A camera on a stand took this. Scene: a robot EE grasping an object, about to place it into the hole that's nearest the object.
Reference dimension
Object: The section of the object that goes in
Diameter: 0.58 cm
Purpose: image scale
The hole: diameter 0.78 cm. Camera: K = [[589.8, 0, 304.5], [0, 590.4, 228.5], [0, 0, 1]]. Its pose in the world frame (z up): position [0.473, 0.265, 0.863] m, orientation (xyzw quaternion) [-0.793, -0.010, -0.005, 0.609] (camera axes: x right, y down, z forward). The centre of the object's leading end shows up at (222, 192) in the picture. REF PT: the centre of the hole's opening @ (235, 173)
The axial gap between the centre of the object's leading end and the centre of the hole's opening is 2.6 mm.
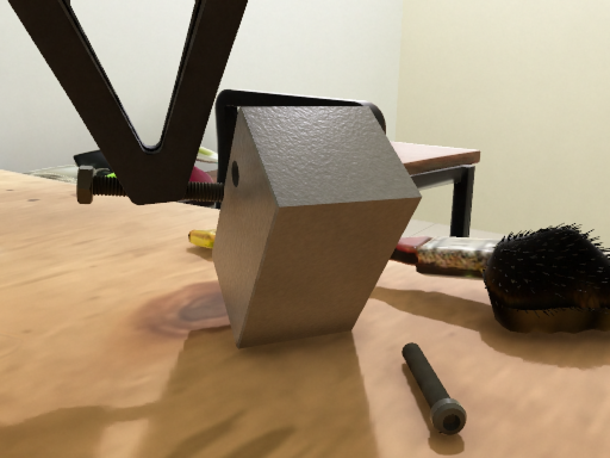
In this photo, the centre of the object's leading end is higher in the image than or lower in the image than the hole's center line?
Lower
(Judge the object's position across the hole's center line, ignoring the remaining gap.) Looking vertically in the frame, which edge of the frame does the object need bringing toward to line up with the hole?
The top edge
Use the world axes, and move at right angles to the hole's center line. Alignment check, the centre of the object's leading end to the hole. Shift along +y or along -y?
-y
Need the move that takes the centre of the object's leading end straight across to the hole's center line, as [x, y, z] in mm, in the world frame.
[1.9, -4.6, 6.5]
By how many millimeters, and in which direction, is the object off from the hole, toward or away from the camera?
6.1 mm away from the camera
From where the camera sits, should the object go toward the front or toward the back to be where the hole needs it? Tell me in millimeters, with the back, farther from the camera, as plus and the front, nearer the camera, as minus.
-6.1 mm
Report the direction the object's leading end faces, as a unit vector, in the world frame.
[0.96, 0.27, -0.09]
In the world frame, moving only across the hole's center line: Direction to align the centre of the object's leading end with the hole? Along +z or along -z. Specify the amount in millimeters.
6.5 mm +z
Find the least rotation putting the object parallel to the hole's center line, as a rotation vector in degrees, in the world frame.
[2, -5, 7]
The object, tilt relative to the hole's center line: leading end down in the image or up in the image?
Down
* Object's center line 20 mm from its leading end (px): (154, 188)
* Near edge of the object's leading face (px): (224, 192)
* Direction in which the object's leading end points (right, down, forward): [0.96, 0.04, 0.28]
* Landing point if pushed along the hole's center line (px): (231, 192)
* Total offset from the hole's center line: 8.2 mm
